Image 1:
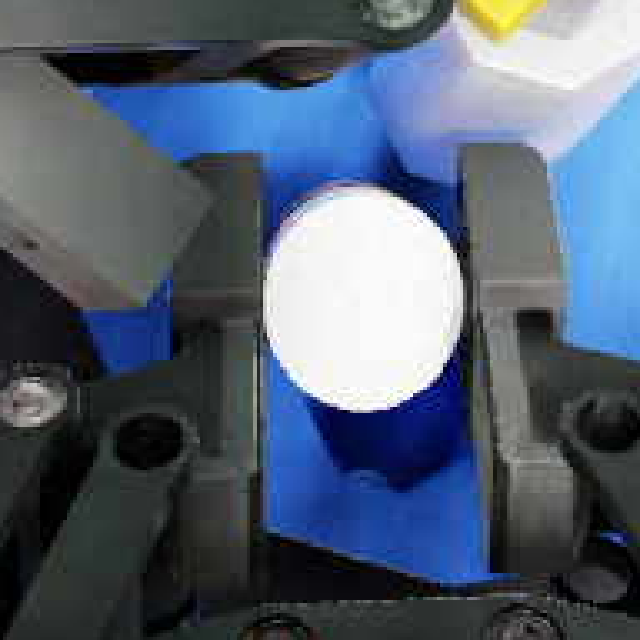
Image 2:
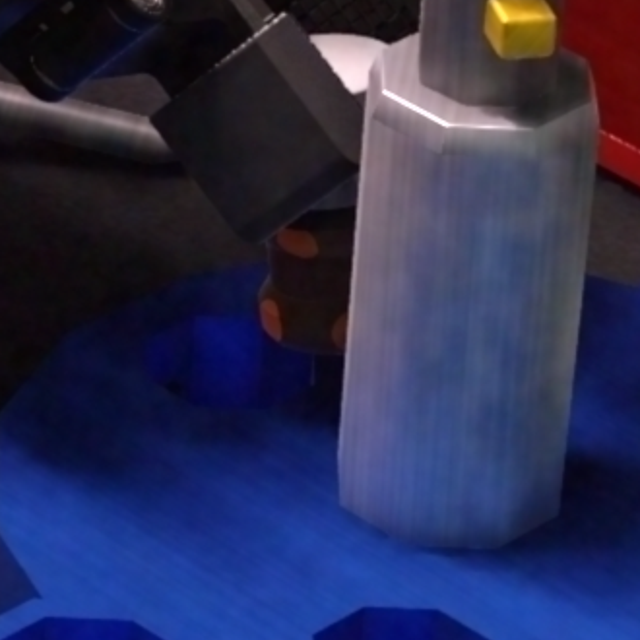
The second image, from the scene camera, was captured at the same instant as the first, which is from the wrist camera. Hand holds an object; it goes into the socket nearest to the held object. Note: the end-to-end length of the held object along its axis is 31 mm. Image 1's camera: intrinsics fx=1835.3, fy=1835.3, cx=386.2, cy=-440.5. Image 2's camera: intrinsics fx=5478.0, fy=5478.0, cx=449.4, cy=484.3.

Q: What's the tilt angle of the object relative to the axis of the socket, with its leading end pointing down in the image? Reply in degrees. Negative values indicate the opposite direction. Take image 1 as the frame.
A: -11
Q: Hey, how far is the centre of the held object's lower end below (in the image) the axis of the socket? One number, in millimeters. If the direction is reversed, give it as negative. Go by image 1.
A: -11
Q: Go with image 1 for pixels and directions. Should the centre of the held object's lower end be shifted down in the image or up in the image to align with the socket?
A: Down
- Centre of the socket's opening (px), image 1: (399, 388)
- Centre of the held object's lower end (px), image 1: (349, 272)
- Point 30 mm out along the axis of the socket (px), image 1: (431, 365)
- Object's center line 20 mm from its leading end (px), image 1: (358, 289)
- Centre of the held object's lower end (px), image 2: (343, 324)
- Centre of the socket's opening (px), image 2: (230, 362)
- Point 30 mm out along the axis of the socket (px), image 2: (245, 127)
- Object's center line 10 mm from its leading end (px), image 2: (335, 242)
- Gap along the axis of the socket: 6 mm
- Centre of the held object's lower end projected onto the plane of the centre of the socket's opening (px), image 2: (339, 368)
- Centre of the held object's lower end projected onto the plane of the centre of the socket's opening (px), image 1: (345, 278)
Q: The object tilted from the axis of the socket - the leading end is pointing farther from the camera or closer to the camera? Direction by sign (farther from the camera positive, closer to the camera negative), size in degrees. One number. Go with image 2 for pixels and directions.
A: -6
